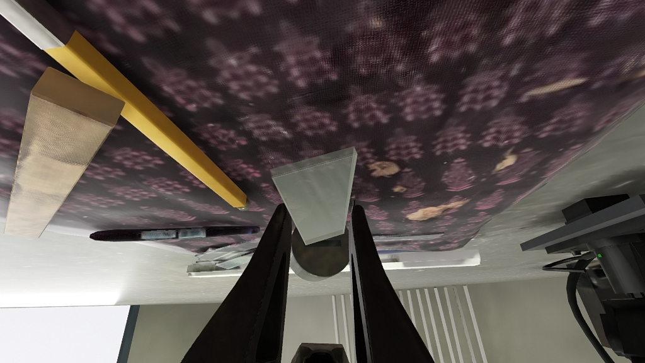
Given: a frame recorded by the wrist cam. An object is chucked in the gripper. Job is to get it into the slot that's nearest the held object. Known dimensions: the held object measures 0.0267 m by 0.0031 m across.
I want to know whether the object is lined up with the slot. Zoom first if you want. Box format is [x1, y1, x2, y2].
[310, 130, 520, 340]
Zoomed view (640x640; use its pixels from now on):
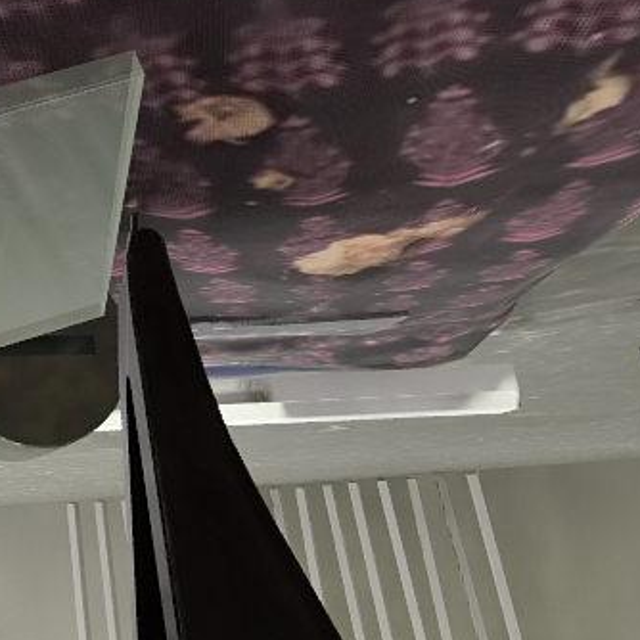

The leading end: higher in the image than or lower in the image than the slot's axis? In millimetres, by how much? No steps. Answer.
lower, 0.4 mm

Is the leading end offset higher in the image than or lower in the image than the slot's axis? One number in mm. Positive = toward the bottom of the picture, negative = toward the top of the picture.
0.4

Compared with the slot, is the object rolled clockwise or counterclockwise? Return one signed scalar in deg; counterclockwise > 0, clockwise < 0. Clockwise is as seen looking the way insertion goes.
13

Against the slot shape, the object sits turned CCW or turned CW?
CCW

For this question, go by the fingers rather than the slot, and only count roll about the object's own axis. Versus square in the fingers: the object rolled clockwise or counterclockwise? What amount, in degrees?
counterclockwise, 17 degrees

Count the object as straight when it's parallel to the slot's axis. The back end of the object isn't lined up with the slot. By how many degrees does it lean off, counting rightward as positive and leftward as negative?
-15°

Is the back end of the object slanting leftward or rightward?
It slants leftward.

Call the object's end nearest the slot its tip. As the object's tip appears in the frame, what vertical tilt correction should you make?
Tip tilted down

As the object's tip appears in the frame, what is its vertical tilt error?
Tip tilted up

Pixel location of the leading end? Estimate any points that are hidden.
(43, 326)

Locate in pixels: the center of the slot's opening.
(39, 345)

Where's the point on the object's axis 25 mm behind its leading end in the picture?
(40, 298)

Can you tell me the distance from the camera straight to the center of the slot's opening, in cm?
19.5 cm

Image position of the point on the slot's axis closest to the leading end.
(59, 325)

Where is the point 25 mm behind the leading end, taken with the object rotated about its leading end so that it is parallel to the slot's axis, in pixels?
(73, 294)

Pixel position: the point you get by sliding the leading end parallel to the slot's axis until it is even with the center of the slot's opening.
(25, 346)
